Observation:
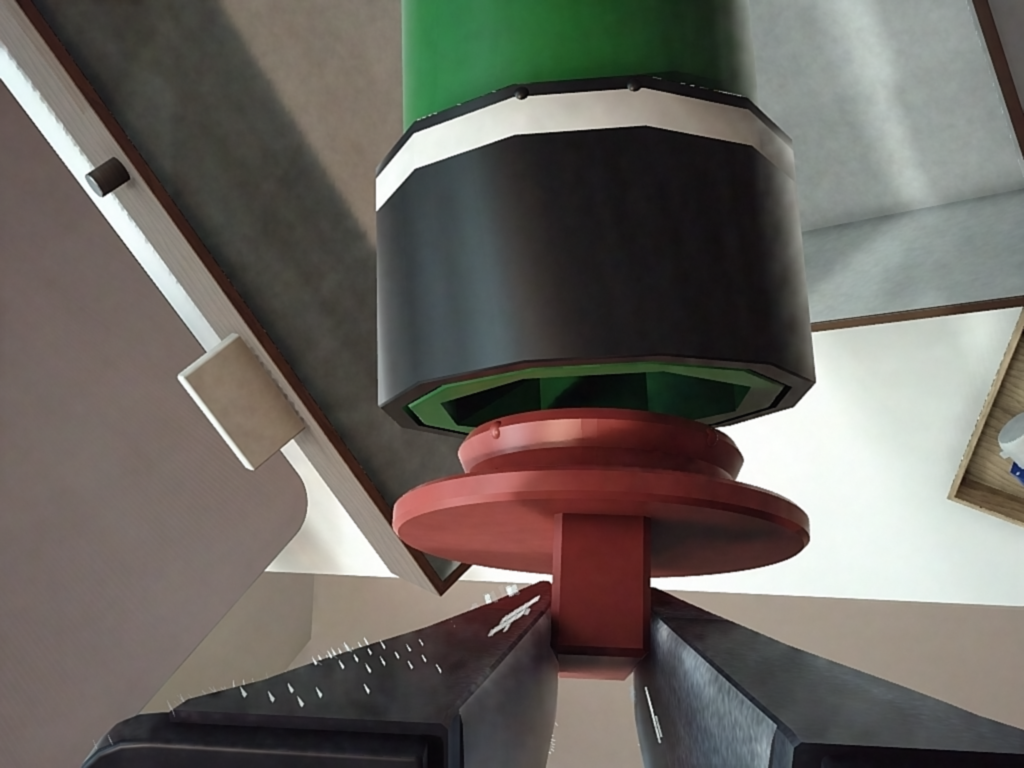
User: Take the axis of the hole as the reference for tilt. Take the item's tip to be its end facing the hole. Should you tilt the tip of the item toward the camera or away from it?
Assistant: toward
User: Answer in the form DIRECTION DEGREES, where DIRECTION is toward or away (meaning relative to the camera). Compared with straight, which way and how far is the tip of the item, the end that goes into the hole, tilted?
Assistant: away 7
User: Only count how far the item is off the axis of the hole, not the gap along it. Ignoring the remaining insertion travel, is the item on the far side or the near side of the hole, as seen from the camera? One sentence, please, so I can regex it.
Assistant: It is on the far side.
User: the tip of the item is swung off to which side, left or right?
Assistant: right
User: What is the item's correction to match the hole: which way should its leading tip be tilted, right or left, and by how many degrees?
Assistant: Left, 4 degrees
